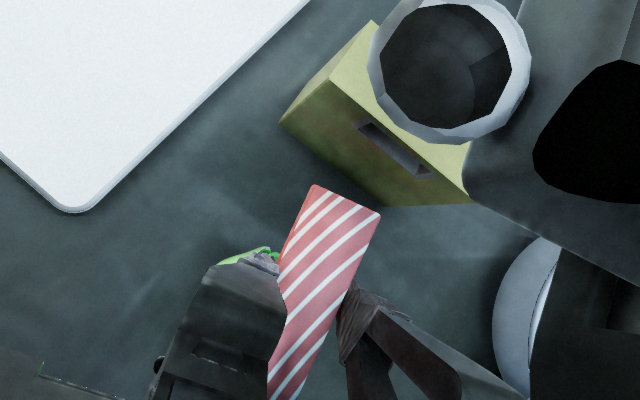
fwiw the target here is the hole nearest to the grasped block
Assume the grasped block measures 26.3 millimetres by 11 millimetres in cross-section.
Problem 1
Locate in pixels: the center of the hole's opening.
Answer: (393, 150)
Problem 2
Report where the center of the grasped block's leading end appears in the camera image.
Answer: (346, 198)
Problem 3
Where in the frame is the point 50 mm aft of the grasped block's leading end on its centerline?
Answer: (288, 324)
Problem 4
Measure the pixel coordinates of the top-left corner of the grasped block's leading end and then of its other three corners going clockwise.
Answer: (312, 183), (315, 184), (382, 215), (375, 212)
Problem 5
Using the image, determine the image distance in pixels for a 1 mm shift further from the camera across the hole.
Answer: 1.0
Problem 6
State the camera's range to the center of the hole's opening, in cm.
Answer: 18.2 cm
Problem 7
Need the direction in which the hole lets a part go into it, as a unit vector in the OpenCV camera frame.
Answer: [0.56, -0.80, 0.20]
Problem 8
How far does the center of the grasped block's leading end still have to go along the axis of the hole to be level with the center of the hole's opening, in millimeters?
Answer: 25.2 mm
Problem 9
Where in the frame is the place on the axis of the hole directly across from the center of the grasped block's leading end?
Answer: (356, 205)
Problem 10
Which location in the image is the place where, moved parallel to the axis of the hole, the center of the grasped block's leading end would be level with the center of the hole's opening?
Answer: (384, 144)
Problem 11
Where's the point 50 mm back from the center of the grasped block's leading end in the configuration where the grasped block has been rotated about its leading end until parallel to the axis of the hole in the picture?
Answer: (266, 317)
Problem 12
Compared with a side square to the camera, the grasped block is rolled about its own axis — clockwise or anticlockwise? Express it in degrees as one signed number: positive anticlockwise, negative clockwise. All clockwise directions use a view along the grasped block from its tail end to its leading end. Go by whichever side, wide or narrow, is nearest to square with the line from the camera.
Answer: -10
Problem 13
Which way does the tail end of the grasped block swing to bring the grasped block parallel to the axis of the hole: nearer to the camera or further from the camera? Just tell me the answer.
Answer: Nearer
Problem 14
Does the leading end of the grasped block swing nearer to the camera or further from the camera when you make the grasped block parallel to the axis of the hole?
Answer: Further
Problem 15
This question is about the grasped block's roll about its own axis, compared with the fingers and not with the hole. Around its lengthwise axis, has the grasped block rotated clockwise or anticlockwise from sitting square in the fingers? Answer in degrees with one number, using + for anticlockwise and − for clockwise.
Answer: 6
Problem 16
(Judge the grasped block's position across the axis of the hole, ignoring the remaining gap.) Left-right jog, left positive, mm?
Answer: -4.2 mm
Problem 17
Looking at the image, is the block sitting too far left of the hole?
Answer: Yes
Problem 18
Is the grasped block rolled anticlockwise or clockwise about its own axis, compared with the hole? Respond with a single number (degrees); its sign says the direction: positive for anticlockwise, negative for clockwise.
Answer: 7
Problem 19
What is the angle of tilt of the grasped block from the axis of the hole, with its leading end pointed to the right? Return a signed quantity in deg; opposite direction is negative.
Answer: -9
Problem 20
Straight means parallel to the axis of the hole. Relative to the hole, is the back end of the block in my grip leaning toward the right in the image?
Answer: Yes
